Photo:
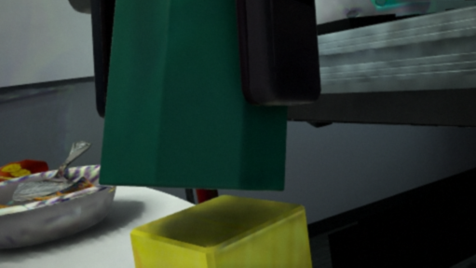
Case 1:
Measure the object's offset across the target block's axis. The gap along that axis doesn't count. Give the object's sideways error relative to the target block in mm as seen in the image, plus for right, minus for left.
-4.4 mm
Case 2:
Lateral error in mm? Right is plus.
-4.4 mm
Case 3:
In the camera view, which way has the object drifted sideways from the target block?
To the left
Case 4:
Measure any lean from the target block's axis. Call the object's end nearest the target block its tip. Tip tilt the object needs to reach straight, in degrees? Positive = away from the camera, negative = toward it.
+13°
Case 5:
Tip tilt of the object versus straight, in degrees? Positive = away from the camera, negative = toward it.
-13°
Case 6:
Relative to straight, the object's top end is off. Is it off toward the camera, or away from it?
away
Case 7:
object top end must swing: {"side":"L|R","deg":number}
{"side":"L","deg":12}
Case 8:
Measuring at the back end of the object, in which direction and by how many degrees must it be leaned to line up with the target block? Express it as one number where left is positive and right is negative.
+12°
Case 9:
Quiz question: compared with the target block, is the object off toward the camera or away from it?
Toward it
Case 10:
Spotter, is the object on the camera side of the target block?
Yes
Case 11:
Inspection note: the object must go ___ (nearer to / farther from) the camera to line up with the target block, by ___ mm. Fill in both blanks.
Farther from, 5.1 mm
